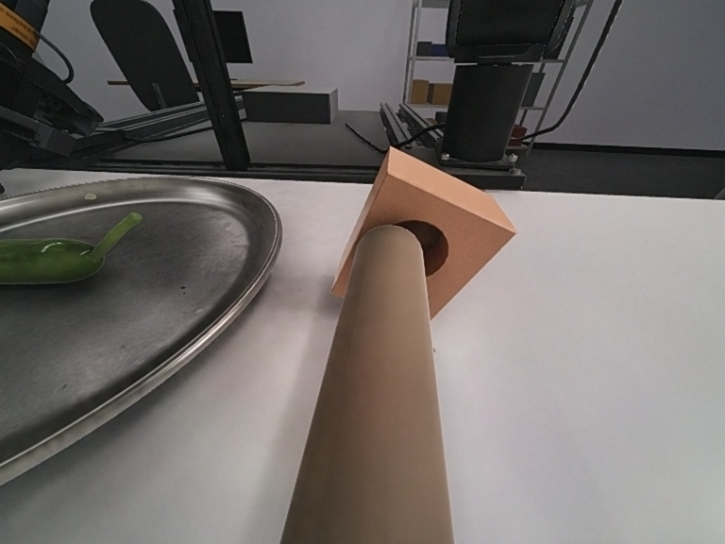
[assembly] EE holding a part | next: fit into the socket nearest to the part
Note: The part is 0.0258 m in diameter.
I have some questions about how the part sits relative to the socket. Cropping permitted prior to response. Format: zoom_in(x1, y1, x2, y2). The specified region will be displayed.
zoom_in(180, 120, 570, 510)
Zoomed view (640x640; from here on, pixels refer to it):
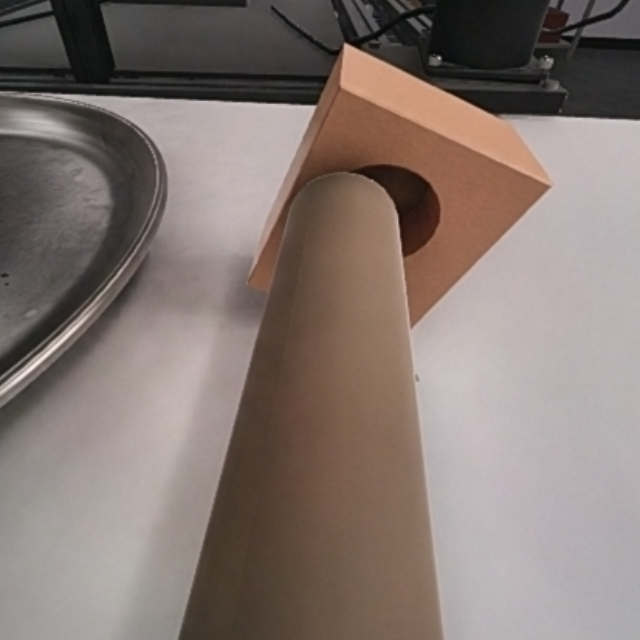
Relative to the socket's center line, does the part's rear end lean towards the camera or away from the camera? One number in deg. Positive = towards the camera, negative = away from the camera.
0.8
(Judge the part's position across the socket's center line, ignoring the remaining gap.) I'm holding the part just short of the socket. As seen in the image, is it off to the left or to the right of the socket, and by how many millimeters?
To the left, 8.6 mm
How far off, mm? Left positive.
8.6 mm
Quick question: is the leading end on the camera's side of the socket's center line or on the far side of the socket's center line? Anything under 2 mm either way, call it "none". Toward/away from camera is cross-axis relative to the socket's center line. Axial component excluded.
none
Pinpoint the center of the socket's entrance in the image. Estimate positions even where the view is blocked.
(378, 218)
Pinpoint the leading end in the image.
(342, 215)
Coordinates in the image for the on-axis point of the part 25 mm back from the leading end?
(337, 286)
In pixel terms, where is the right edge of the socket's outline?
(440, 217)
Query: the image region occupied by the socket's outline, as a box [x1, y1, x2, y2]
[318, 164, 440, 263]
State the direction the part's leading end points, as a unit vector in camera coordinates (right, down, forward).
[0.13, -0.63, 0.77]
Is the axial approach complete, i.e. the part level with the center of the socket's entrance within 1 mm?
Yes
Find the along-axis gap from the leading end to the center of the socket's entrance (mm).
0.5
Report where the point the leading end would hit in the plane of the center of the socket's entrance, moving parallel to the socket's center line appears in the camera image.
(342, 214)
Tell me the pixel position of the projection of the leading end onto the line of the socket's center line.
(378, 219)
